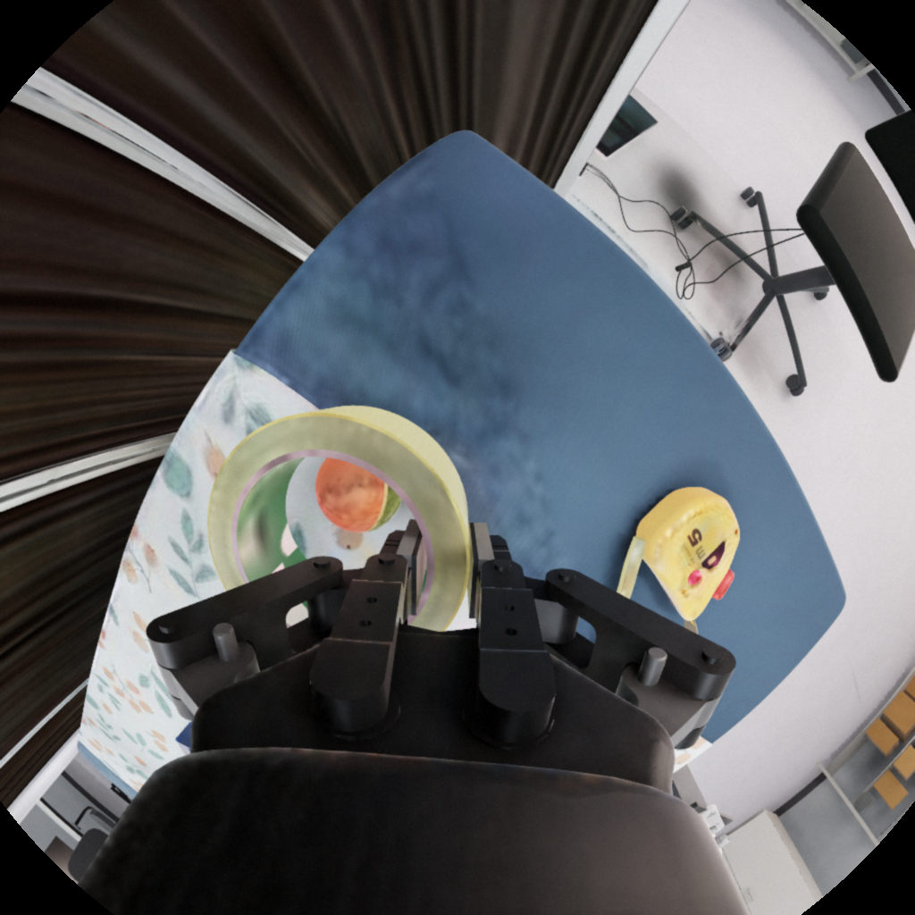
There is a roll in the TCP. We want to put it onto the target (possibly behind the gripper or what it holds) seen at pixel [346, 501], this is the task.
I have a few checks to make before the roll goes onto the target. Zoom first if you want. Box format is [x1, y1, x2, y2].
[220, 340, 540, 660]
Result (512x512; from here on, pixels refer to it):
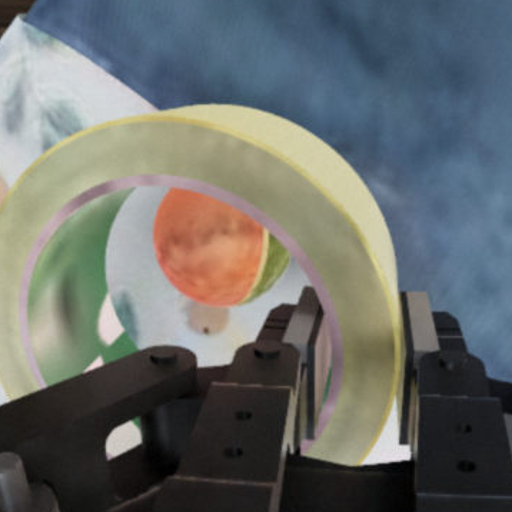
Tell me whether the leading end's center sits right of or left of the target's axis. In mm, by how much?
Right, 7.9 mm
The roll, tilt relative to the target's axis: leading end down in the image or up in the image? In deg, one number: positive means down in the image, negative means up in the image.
1
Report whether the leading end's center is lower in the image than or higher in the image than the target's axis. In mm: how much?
Lower, 4.2 mm
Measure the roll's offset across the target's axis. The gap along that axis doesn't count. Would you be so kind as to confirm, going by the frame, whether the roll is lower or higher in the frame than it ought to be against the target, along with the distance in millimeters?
Lower, 4.2 mm
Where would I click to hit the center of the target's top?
(203, 257)
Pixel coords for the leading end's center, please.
(219, 282)
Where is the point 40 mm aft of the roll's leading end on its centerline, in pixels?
(177, 336)
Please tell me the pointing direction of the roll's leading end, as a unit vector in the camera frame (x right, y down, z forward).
[0.01, -0.18, 0.98]
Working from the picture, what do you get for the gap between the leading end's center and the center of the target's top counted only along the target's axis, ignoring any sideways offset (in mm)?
10.3 mm
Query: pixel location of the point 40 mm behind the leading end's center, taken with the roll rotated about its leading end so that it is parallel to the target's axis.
(177, 340)
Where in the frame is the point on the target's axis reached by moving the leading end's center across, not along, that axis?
(193, 268)
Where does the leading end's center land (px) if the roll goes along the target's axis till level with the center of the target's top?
(228, 271)
